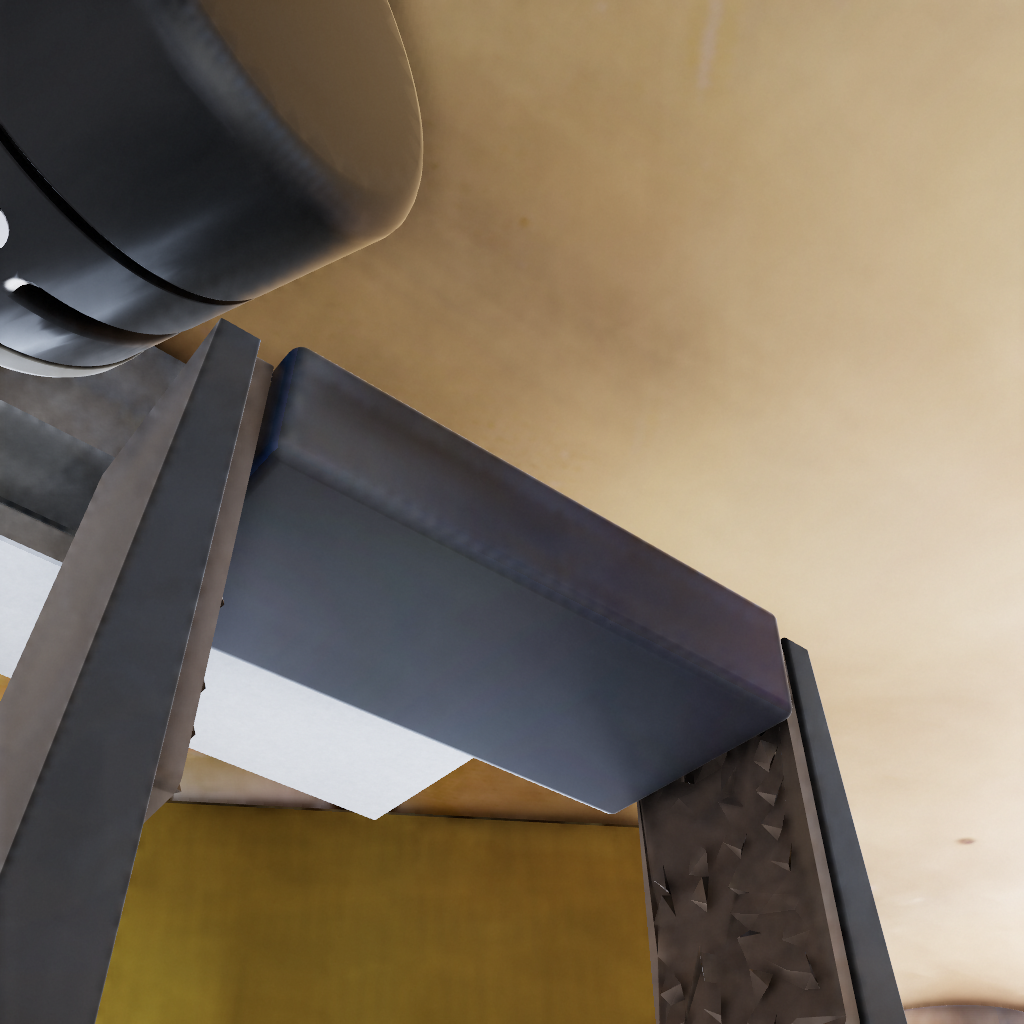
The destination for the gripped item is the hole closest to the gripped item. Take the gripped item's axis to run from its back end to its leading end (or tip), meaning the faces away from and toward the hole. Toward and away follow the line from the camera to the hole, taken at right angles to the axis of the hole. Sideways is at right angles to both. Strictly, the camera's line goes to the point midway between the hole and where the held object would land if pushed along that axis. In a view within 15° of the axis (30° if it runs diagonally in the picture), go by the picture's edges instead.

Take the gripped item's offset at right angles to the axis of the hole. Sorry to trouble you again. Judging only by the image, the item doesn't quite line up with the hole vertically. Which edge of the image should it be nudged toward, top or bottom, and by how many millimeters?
Top, 37.5 mm
